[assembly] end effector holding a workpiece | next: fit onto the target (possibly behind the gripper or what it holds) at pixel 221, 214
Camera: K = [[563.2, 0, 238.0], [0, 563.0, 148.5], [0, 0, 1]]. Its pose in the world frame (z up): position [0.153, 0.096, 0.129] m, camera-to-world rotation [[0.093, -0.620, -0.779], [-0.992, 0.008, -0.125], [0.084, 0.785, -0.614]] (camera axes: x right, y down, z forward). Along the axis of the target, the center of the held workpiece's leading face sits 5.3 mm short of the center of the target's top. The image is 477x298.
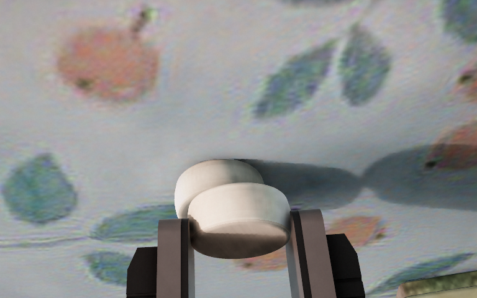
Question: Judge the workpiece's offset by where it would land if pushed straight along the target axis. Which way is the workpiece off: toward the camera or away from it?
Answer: Toward the camera, 13.0 mm.
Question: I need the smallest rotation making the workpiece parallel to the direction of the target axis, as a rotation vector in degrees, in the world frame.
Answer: [0, 7, 0]
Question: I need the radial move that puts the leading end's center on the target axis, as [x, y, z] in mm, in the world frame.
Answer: [-13.4, 2.6, 0.0]
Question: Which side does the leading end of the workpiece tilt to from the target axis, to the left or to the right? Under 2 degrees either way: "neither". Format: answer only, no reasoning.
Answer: neither
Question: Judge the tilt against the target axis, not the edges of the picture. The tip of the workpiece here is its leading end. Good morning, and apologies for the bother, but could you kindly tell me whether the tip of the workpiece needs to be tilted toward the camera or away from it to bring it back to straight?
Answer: Away
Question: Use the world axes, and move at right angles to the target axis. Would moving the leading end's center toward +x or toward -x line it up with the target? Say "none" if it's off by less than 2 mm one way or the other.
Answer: -x
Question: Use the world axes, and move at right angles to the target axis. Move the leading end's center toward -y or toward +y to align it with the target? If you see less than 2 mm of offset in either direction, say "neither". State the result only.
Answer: +y
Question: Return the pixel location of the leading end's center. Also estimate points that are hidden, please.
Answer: (238, 203)
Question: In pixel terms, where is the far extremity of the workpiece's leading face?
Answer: (239, 223)
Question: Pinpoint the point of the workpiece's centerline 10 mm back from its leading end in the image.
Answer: (241, 242)
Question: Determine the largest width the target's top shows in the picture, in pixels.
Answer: 90
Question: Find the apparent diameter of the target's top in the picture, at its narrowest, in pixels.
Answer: 47
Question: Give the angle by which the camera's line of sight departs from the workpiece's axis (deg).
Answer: 65
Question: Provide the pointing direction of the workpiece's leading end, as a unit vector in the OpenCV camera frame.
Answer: [-0.07, -0.86, 0.51]
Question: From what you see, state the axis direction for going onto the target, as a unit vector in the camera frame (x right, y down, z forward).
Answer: [-0.08, -0.78, 0.61]
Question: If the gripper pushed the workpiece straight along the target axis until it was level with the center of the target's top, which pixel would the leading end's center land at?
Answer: (236, 185)
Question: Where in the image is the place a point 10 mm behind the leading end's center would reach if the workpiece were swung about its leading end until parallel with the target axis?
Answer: (241, 239)
